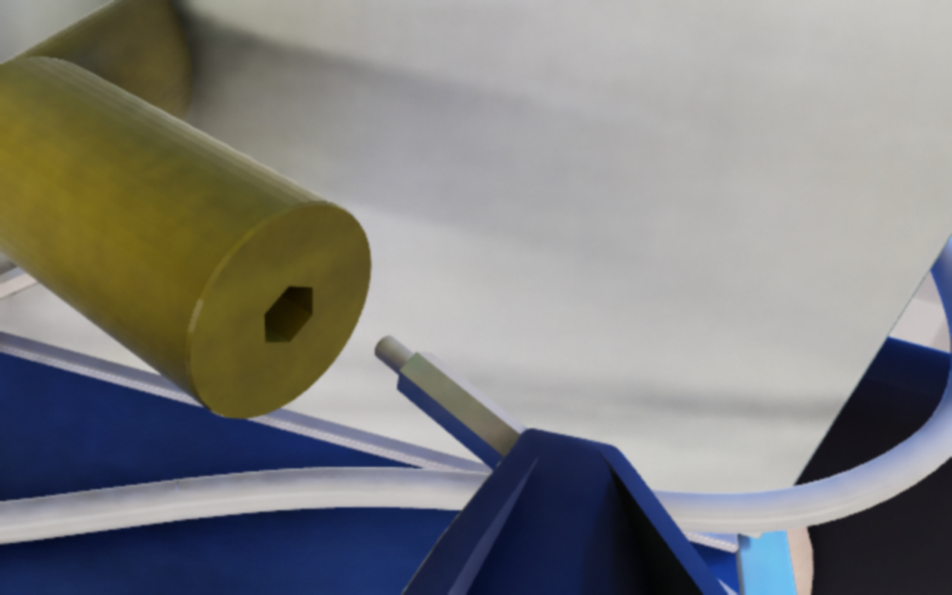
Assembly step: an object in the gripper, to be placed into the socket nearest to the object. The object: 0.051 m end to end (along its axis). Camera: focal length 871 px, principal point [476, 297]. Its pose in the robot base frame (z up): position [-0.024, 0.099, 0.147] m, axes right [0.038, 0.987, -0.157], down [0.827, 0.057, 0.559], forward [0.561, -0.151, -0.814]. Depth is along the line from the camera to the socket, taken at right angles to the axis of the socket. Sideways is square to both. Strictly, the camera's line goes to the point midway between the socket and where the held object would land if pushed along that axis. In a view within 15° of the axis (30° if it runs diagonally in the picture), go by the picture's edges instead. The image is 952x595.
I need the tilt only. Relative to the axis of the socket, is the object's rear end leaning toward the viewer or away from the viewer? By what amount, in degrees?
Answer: 0 degrees

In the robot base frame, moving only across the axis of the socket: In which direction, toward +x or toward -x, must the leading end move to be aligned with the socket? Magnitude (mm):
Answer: +x, 3.0 mm

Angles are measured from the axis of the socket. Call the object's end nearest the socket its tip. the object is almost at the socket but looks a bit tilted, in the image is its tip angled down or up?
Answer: its tip is angled up.

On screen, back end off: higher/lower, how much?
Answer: Lower, 6°

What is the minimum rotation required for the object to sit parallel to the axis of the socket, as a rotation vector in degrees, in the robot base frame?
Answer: [-5, -1, 4]

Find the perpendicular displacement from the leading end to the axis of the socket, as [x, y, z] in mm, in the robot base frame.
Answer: [3.0, -0.9, 0.8]

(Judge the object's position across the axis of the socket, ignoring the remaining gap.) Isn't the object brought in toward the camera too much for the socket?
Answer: Yes
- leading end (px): [382, 345]
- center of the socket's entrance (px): [289, 314]
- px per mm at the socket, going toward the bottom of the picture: 8.3
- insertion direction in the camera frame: [-0.78, -0.43, 0.45]
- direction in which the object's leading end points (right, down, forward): [-0.72, -0.52, 0.46]
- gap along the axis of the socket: 14.3 mm
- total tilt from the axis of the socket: 6 degrees
